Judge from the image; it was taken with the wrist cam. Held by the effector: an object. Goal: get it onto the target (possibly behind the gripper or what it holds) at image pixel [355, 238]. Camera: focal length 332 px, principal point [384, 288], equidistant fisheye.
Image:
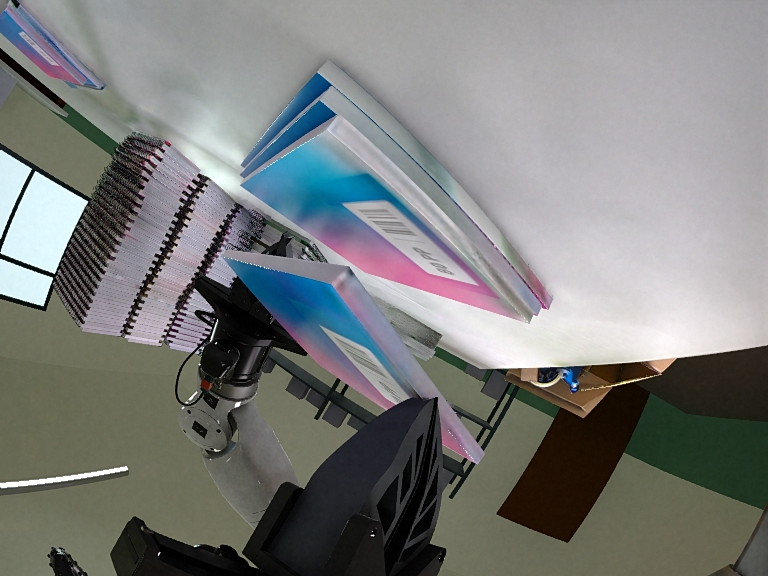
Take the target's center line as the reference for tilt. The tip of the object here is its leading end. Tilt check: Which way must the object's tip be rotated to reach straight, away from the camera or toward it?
The tip must be rotated 13.9° toward the camera.
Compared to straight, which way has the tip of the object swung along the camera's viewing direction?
Away from the camera
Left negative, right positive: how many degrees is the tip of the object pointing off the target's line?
13.6°
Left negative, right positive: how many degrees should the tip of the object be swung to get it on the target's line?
-13.6°
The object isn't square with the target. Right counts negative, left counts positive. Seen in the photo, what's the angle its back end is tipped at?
13.6°
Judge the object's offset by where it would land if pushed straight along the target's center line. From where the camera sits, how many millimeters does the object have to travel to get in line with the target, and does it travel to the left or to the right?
18.0 mm, to the left
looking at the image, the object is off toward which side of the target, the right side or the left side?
the right side
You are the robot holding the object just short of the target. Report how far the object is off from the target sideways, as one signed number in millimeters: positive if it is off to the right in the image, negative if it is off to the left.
+18.0 mm
